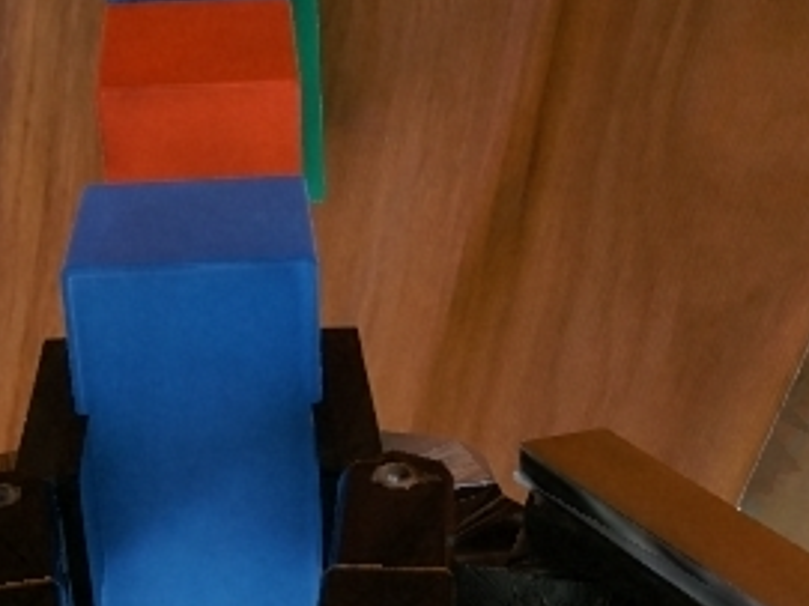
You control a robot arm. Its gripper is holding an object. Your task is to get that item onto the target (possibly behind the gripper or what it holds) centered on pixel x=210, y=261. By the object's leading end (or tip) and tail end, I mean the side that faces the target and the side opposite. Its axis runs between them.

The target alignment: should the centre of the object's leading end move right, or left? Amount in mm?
0.7 mm right

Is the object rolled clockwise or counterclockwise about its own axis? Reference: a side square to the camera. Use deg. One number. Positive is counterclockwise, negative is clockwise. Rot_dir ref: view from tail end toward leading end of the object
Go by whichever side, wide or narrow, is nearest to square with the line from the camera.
4

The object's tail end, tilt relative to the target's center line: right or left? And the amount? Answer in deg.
0°

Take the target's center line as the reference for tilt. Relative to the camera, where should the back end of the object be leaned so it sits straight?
Away from the camera

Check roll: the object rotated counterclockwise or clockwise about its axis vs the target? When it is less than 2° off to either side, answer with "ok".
ok

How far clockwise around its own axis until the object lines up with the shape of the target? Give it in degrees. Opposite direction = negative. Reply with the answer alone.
0
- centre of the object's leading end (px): (207, 384)
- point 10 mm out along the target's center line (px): (211, 299)
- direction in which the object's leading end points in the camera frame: [-0.06, -0.44, 0.90]
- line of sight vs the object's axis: 27°
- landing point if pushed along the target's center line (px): (206, 260)
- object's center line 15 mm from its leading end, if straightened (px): (207, 458)
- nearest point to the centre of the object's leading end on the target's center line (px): (212, 385)
